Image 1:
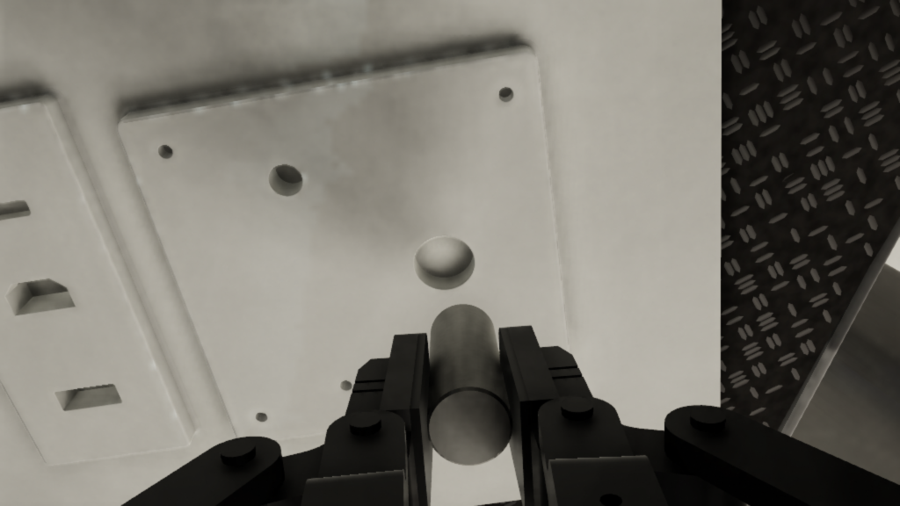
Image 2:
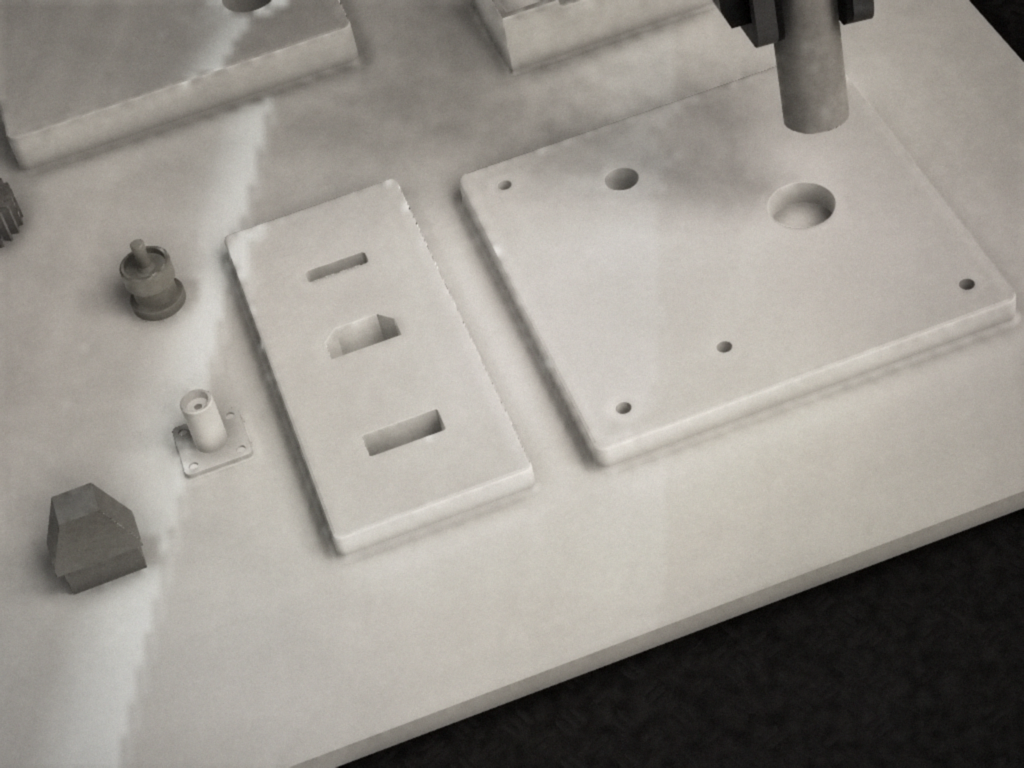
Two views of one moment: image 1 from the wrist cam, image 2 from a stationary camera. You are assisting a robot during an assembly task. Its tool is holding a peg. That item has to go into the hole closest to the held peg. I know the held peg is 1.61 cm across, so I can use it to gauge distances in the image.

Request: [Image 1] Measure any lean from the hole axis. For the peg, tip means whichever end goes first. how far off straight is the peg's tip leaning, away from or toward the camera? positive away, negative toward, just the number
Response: +13.1°
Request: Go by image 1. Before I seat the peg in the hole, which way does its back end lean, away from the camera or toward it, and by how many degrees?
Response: Toward the camera, by 13.1 degrees.
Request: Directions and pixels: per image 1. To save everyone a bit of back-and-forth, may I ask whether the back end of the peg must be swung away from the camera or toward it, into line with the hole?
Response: Away
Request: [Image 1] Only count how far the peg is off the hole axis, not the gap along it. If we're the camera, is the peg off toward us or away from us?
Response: away from us
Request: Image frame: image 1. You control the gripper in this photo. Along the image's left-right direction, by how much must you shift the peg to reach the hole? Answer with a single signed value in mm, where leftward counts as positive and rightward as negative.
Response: +4.4 mm
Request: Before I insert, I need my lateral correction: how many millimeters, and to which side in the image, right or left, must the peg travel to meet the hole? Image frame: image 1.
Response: 4.4 mm, left
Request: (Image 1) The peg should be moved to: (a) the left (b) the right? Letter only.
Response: a
